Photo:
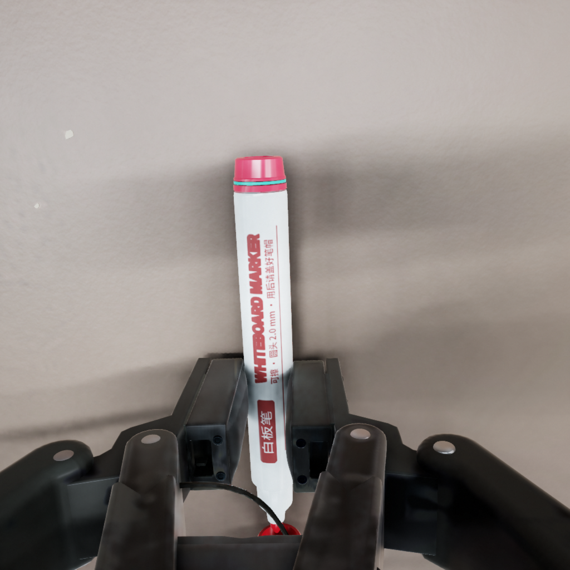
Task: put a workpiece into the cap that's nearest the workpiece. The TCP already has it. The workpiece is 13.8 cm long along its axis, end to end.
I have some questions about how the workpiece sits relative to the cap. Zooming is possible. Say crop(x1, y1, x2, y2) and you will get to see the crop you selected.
crop(210, 430, 340, 560)
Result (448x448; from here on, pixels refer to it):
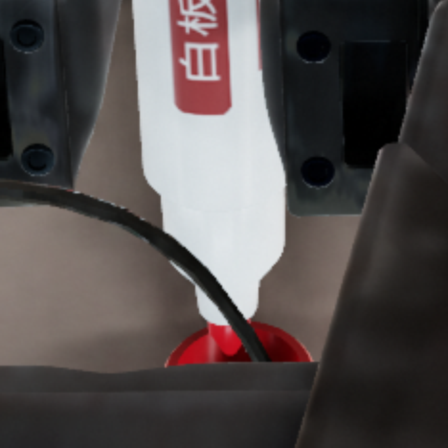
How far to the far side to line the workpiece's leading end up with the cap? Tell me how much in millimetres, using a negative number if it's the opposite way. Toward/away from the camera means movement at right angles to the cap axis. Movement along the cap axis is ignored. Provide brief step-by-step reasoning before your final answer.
Leading end at (230, 349), cap at (238, 371)
Gap along the axis ≈ 1.4 mm
Pushed straight in, it lands at (230, 360)
Its miss has a component of 11.9 px to the far side
Scale that way ≈ 6.58 px/mm
Offset = 11.9 / 6.58 = 1.8 mm
So: -1.8
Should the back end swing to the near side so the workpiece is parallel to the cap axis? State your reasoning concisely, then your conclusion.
If it were straight, the workpiece would be seen about 50° from end-on
It's seen about 48° from end-on
Its back end leans 50 - 48 = 2° to the near side, so its leading end points to the far side
So: no
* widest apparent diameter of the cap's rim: 126 px
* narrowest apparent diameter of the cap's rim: 91 px
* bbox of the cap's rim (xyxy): [175, 327, 301, 418]
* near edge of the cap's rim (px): (240, 419)
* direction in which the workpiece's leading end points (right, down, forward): [0.04, 0.96, 0.28]
